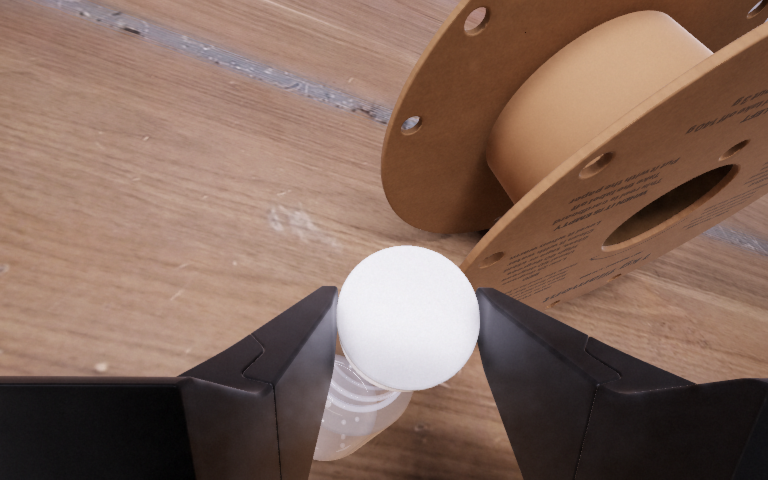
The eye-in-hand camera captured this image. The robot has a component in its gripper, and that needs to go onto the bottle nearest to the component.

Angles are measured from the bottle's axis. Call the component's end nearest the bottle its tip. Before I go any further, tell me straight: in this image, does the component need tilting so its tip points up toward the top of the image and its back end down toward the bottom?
No
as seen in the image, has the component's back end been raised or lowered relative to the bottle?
it's been lowered.
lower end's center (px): [401, 324]
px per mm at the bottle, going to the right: 3.2
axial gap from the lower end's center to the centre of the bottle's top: 8.5 mm
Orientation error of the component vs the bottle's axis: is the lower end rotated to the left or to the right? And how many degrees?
right, 12.9 degrees
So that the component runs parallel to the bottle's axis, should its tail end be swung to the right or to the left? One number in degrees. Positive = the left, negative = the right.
-12.9
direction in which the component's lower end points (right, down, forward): [-0.06, 0.34, 0.94]
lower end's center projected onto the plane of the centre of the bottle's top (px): [392, 335]
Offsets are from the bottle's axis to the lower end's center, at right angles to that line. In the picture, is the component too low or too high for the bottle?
It's too high in the picture.
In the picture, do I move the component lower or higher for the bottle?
Move it lower in the picture.
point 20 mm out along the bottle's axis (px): [395, 308]
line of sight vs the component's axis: 10.5 degrees
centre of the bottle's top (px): [374, 337]
